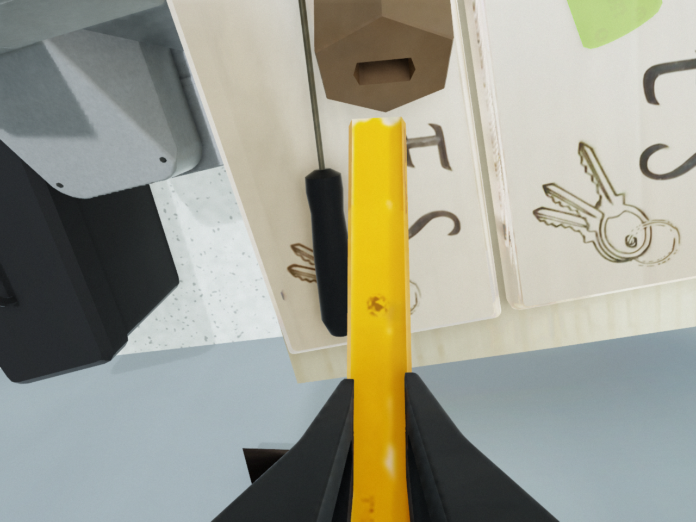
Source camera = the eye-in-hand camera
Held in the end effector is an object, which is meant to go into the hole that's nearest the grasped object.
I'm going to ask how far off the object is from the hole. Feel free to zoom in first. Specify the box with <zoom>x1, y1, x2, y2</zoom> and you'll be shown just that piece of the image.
<zoom>130, 0, 560, 430</zoom>
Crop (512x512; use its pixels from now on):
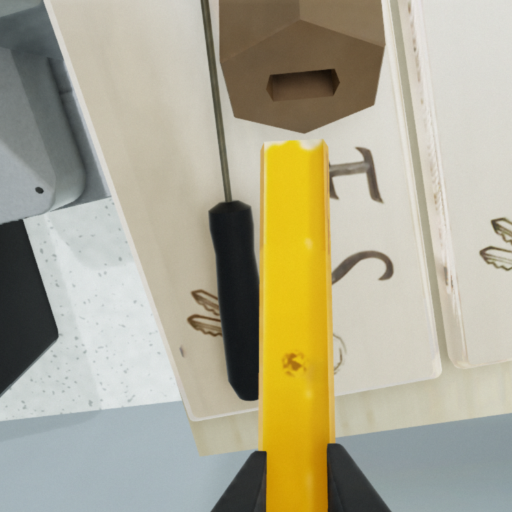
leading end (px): (294, 148)
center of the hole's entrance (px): (302, 85)
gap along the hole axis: 26 mm
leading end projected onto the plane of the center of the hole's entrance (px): (289, 60)
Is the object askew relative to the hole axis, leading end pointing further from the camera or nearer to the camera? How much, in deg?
nearer, 1°
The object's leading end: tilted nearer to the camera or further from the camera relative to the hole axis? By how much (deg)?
nearer, 1°
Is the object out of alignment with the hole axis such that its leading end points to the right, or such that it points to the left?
right
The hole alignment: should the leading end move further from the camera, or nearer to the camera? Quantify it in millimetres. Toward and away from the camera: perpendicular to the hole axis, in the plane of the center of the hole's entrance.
further, 11 mm
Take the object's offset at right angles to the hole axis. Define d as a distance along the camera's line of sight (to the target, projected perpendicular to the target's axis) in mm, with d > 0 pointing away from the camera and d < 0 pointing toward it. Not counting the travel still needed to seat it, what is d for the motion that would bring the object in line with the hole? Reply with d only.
11
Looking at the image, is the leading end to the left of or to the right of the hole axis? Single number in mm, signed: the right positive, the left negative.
-3
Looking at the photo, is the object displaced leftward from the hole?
Yes
